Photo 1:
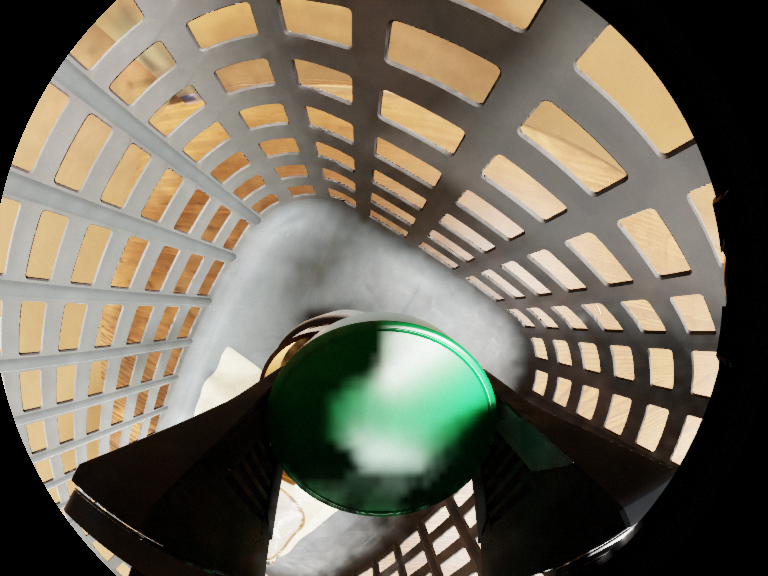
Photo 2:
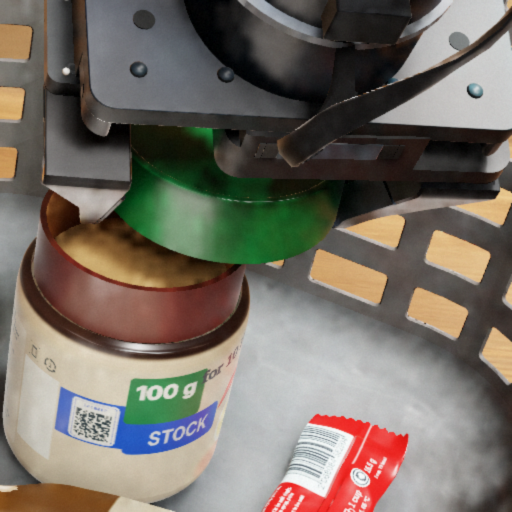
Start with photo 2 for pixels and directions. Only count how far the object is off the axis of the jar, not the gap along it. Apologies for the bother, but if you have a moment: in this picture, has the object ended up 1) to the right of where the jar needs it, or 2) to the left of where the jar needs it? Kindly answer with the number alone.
1

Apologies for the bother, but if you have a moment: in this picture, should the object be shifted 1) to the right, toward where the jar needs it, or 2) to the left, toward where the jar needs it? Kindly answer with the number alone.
2

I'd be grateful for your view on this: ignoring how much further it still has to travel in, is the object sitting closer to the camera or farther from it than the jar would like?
farther

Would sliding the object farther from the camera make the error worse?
Yes

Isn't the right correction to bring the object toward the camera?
Yes
